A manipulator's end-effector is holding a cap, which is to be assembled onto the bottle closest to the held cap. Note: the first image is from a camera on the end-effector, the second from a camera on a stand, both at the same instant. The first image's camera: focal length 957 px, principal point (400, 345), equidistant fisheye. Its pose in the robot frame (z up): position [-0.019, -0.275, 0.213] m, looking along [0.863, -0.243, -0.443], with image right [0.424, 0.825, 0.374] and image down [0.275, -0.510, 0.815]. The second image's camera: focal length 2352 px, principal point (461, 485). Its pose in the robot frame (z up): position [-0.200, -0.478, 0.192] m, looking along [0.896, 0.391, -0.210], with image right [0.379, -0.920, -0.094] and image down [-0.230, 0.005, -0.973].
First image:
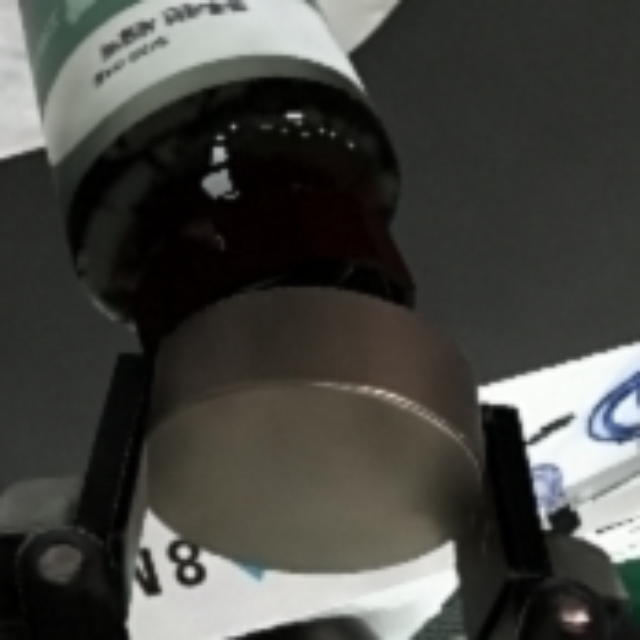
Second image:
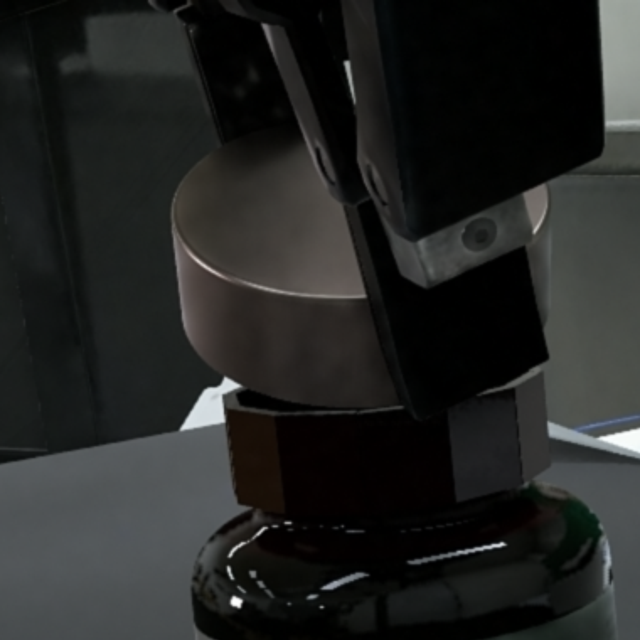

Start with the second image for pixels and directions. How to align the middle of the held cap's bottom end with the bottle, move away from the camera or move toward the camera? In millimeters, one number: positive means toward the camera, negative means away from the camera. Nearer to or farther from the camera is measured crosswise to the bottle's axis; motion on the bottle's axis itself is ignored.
0.1
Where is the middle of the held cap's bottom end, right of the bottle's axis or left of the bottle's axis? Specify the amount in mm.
1.0 mm left
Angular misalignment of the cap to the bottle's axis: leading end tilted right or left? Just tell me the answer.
left
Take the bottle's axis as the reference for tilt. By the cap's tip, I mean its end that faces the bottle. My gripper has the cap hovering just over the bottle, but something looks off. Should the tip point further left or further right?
Further right.
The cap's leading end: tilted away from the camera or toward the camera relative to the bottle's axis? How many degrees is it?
25 degrees away
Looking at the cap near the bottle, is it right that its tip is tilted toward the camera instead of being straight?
No
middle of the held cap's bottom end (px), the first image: (313, 402)
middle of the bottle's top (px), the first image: (287, 346)
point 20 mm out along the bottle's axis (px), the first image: (327, 447)
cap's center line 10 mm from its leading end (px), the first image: (310, 452)
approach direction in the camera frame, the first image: [-0.37, -0.82, 0.44]
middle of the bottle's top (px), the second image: (381, 382)
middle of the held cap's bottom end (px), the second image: (366, 304)
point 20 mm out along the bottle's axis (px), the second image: (367, 248)
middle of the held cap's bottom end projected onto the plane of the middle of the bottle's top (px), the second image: (374, 382)
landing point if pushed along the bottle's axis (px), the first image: (290, 343)
